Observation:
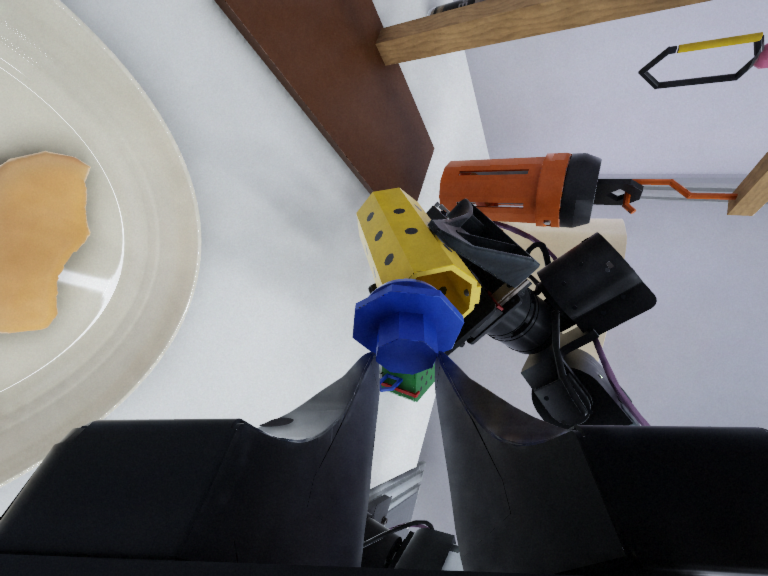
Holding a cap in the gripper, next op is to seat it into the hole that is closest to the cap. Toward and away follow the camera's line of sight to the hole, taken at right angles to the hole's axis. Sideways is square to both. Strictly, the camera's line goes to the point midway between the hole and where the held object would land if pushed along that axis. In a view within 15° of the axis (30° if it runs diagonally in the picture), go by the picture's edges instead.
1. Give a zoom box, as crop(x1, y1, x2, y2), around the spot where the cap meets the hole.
crop(270, 120, 540, 390)
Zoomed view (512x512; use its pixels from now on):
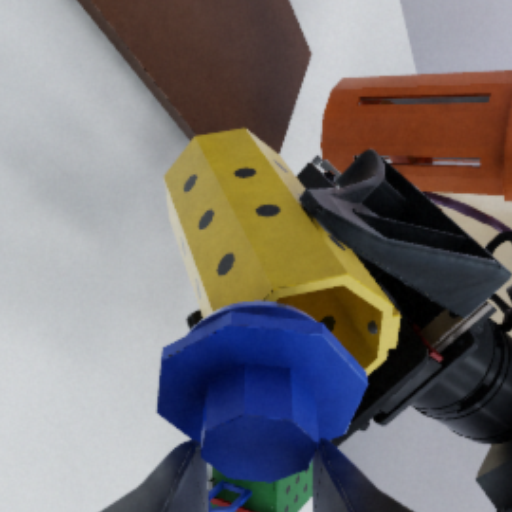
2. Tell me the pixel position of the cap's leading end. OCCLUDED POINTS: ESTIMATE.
[258, 351]
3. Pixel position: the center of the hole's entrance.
[309, 351]
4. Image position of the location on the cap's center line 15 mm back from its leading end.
[258, 399]
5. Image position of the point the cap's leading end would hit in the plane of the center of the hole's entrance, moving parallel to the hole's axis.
[251, 336]
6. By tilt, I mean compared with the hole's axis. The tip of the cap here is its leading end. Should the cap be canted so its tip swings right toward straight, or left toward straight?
Left
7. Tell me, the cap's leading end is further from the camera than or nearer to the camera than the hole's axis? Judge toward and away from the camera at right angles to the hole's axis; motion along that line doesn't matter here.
nearer
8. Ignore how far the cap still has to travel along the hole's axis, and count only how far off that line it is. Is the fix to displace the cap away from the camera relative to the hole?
Yes
